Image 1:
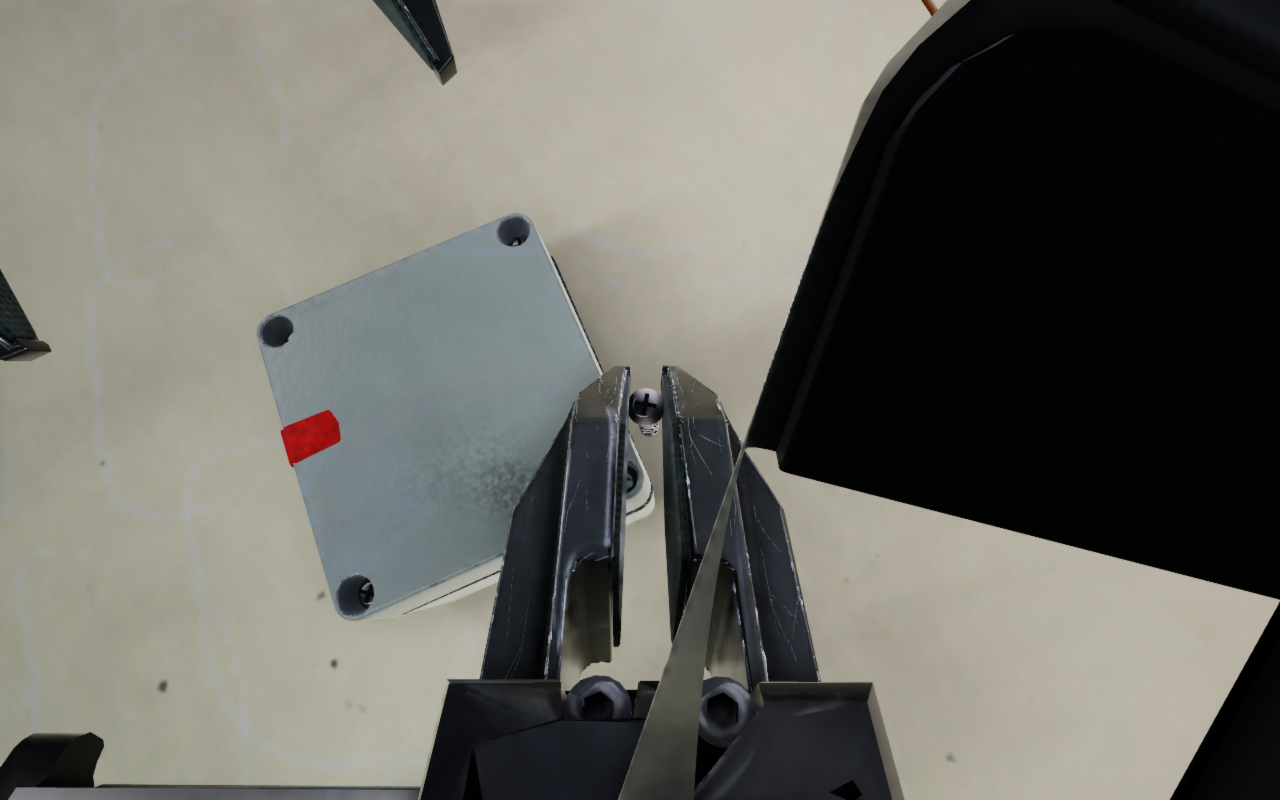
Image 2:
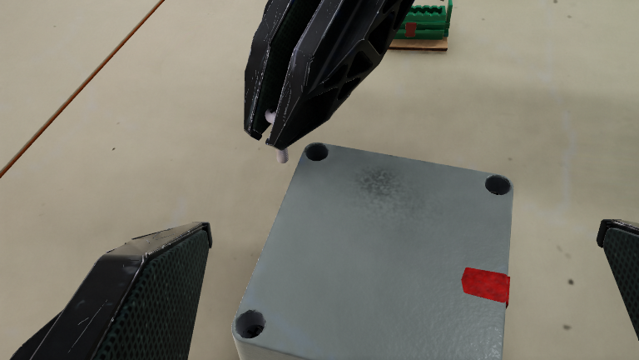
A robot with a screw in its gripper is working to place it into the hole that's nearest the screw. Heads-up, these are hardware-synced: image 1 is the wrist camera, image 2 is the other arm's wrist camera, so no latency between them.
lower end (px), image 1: [649, 428]
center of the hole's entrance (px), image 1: [619, 476]
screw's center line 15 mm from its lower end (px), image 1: [647, 414]
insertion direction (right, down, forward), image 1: [0.06, 0.25, 0.97]
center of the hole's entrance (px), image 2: [316, 152]
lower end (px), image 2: [282, 160]
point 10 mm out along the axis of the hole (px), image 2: [315, 132]
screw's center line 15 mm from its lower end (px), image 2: [278, 129]
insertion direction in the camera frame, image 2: [0.04, 0.64, 0.77]
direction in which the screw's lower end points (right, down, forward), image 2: [0.04, 0.65, 0.76]
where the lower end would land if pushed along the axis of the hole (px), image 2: [283, 161]
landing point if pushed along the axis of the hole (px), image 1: [649, 429]

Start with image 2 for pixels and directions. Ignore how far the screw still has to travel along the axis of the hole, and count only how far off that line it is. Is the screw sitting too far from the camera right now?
No

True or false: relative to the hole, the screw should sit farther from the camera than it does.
True

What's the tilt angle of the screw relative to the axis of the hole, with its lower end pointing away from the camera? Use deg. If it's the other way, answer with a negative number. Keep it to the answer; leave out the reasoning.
-1.0

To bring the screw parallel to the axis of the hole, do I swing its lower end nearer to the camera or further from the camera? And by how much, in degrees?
1.0° further

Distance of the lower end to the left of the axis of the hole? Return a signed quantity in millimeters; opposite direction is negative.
12.4

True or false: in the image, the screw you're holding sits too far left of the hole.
True
